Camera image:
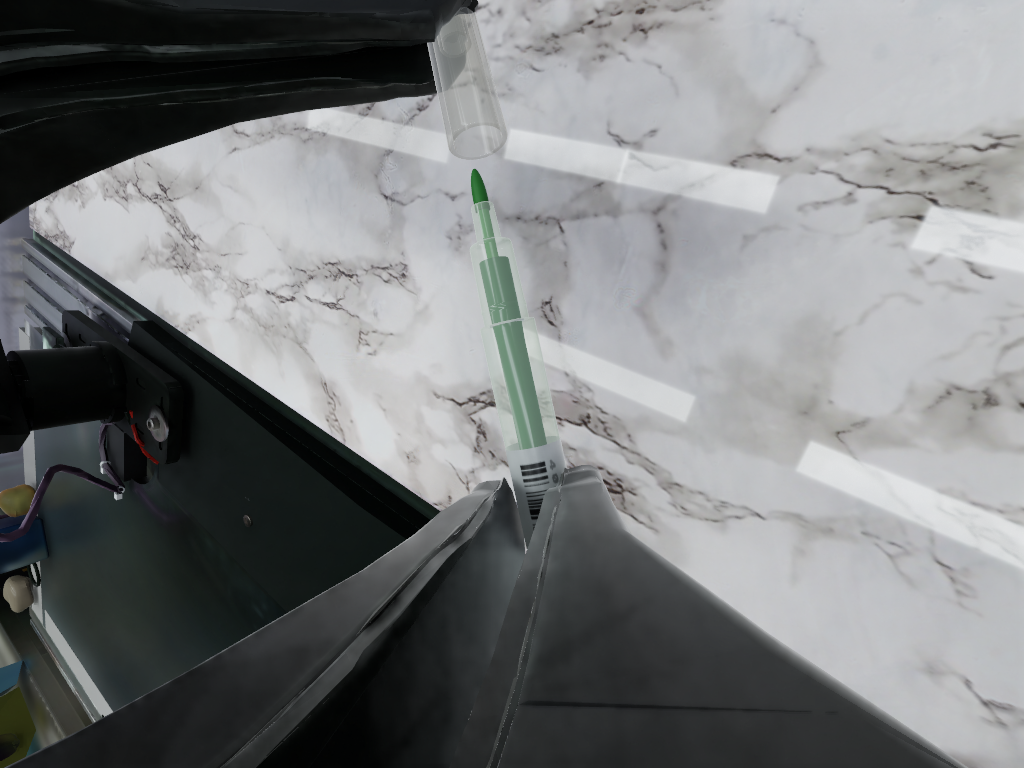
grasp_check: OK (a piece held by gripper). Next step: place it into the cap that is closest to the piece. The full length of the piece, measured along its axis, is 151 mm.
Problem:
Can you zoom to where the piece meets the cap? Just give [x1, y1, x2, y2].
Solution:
[360, 80, 590, 310]
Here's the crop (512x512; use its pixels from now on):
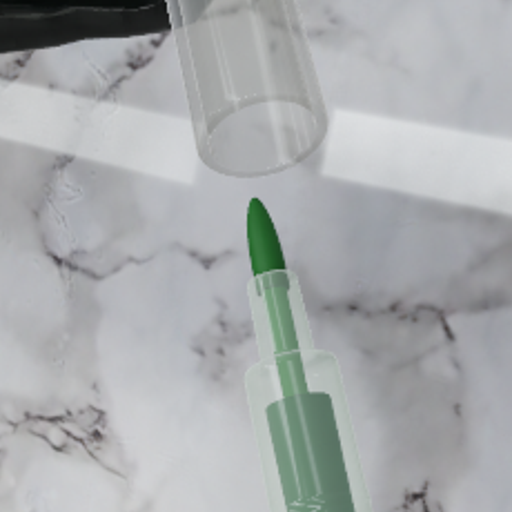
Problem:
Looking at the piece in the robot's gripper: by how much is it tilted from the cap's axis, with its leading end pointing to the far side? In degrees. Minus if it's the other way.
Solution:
-9
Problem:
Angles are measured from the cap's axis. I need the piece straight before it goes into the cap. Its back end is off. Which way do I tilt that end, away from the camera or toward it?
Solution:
Toward the camera.
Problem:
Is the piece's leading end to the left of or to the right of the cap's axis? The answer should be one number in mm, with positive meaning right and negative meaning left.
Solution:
-1.8
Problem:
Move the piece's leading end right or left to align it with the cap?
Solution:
right
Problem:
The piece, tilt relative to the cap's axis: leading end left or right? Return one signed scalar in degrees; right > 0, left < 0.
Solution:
1
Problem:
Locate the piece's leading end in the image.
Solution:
(253, 197)
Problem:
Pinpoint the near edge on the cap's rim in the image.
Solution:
(255, 104)
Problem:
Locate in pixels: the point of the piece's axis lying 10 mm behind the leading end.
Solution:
(281, 325)
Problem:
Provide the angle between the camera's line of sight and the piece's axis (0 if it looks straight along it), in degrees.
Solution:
69
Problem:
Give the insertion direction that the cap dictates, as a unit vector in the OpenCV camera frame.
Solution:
[-0.23, -0.97, 0.12]
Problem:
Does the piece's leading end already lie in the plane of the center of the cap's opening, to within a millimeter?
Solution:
no
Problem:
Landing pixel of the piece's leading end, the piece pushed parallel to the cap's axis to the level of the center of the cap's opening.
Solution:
(241, 143)
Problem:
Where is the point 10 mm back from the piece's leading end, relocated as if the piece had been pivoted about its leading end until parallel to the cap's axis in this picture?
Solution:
(282, 318)
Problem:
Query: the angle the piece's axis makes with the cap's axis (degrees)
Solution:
9
